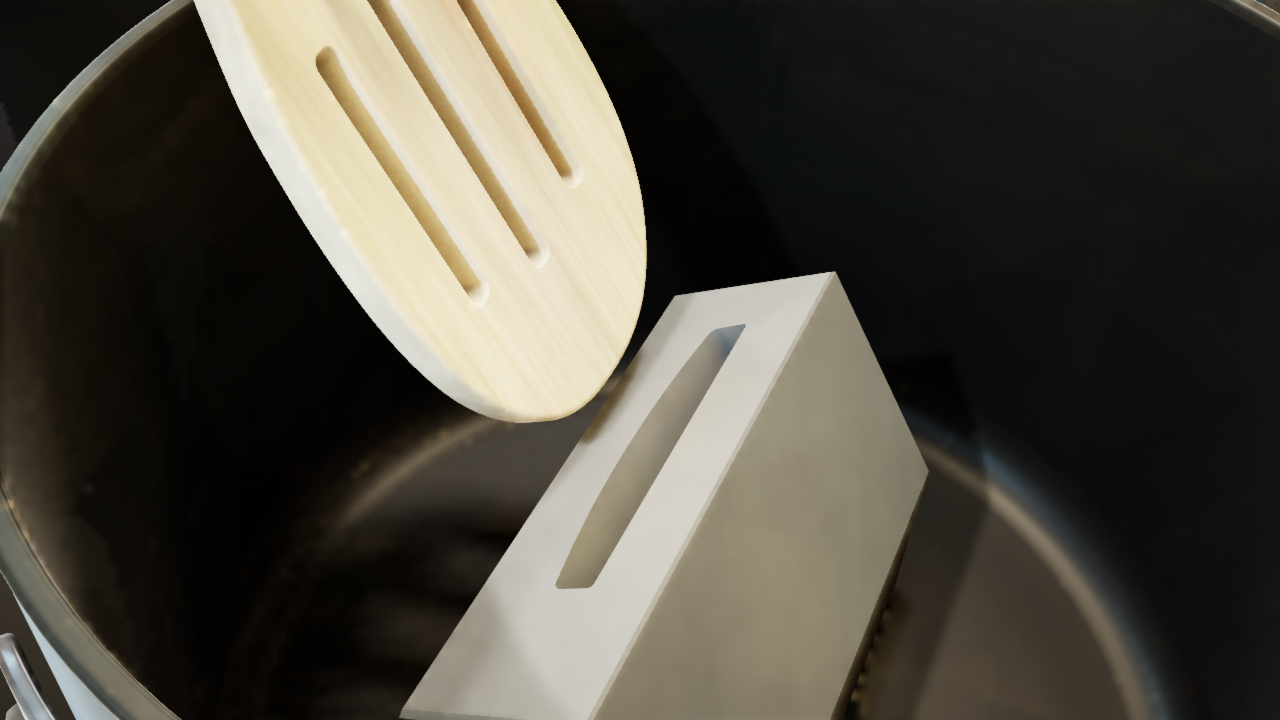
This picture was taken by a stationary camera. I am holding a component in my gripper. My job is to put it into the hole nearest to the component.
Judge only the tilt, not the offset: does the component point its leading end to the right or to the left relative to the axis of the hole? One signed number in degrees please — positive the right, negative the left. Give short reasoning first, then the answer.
Leading end at [600, 375]
50 mm back along its center line: [429, 85]
If it were straight, that would be at [427, 86]
The difference has a component of 2.3 px to the right
At about 7.6 px/mm, that's 2.3 / 7.6 = 0.3 mm
Its back end leans asin(0.3 / 50) = 0° that way
Answer: 0

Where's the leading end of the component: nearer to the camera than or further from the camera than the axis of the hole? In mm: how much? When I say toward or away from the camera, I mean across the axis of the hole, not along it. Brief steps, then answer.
Leading end at [600, 375], hole at [651, 445]
Gap along the axis ≈ 6.6 mm
Pushed straight in, it lands at [620, 409]
Its miss has a component of 47.2 px further from the camera
Scale that way ≈ 3.41 px/mm
Offset = 47.2 / 3.41 = 13.8 mm
Answer: further, 13.8 mm
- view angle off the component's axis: 62 degrees
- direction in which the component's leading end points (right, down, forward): [0.43, 0.77, 0.47]
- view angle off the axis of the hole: 59 degrees
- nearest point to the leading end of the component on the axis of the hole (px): [630, 410]
